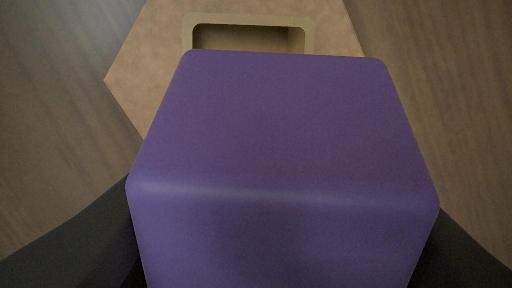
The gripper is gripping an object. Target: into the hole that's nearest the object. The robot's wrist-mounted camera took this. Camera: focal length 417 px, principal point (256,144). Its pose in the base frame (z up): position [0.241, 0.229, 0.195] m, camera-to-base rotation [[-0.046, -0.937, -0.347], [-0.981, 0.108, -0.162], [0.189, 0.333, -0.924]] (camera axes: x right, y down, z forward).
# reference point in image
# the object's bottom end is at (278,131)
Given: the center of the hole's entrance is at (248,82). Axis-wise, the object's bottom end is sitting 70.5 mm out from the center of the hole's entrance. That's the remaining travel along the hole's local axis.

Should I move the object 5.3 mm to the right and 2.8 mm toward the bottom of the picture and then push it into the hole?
No. Tilt the object's tail end 14° to the right and 18° toward the top of the picture, pivoting on its leading end. Twist it 2° clockwise, as seen from its tail end. Then make that move, and guide it straight in.

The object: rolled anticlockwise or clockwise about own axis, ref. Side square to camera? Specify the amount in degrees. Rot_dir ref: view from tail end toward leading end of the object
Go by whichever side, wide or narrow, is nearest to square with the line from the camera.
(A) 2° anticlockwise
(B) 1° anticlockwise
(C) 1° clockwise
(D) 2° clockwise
D

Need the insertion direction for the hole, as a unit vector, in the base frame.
[0.00, 0.00, -1.00]

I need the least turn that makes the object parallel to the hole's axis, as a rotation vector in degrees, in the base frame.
[15, 17, 0]

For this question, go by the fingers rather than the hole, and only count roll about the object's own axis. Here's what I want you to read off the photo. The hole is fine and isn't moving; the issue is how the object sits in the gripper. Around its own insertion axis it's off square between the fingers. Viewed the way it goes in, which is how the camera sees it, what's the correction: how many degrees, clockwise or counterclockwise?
2 degrees clockwise

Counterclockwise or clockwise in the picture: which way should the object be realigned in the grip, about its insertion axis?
clockwise

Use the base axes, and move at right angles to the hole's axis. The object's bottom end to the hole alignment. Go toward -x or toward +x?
-x

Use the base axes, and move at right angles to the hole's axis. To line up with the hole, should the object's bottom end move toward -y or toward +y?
-y

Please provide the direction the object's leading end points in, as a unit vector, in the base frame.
[0.30, -0.25, -0.92]
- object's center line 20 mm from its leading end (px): (276,191)
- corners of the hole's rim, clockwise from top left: (192,22), (306,27), (297,134), (192,135)
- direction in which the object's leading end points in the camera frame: [0.06, -0.61, 0.79]
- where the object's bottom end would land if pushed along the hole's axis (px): (234,75)
